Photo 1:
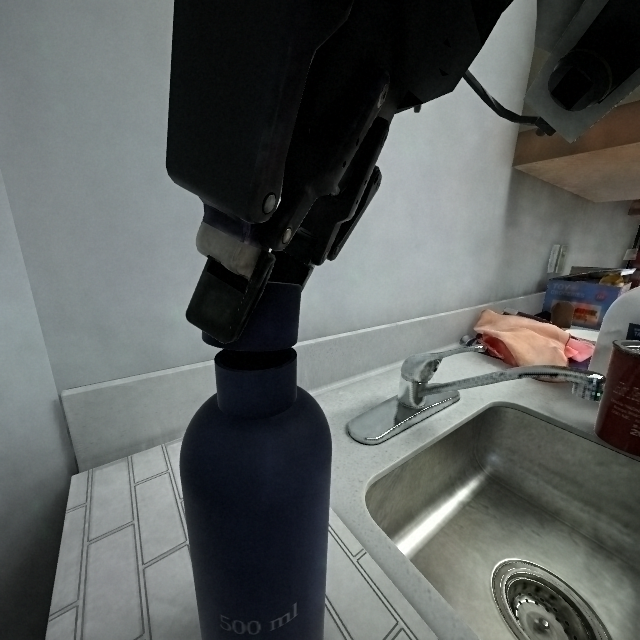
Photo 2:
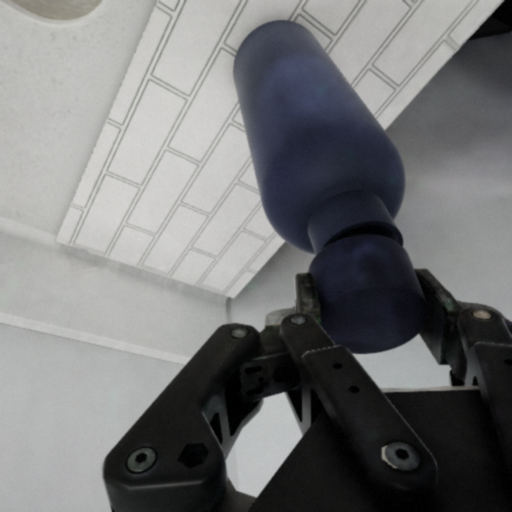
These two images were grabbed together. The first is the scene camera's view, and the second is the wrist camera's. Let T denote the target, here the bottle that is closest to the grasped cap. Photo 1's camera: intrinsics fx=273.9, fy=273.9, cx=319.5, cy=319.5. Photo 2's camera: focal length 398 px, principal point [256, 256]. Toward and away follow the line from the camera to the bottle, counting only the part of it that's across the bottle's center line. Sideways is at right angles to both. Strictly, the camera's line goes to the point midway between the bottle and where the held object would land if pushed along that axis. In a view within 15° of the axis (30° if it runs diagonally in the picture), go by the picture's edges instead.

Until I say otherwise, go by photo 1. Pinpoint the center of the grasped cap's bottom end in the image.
[251, 340]
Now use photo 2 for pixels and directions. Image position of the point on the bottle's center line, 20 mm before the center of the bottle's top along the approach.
[376, 290]
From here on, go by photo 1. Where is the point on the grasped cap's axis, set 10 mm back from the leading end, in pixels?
[252, 318]
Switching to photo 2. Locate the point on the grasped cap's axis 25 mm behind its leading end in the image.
[368, 318]
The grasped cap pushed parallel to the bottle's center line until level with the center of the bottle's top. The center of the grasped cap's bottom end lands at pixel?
[353, 261]
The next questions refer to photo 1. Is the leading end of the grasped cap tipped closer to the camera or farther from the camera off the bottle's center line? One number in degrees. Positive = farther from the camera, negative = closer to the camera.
-6
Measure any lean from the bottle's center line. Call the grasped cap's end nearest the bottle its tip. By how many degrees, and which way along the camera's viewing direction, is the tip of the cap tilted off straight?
6° toward the camera
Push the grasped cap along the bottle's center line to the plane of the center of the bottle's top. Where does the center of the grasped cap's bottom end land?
[251, 351]
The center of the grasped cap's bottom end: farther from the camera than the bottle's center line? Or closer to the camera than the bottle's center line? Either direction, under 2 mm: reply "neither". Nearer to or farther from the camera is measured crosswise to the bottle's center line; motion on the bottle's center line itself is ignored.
farther
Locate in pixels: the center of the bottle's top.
[256, 354]
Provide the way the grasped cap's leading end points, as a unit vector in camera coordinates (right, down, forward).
[-0.09, 0.99, 0.13]
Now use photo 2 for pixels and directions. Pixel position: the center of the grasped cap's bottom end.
[357, 271]
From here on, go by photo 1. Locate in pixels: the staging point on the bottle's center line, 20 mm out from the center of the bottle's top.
[255, 312]
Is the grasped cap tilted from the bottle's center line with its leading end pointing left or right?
left
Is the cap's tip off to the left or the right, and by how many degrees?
The left, 5°
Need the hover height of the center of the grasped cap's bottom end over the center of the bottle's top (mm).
5.7 mm
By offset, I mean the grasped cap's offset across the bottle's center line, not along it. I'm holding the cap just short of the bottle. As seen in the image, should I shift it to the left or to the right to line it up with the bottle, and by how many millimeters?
To the right, 2.1 mm
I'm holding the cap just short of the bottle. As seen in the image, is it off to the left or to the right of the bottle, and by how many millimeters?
To the left, 2.1 mm
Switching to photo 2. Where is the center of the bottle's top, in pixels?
[360, 254]
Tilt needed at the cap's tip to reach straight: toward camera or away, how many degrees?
Toward, 4°
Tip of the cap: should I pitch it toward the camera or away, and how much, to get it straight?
Toward, 4°
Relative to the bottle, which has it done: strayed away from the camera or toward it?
away
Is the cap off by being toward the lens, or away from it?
Away from the lens, 2.7 mm.
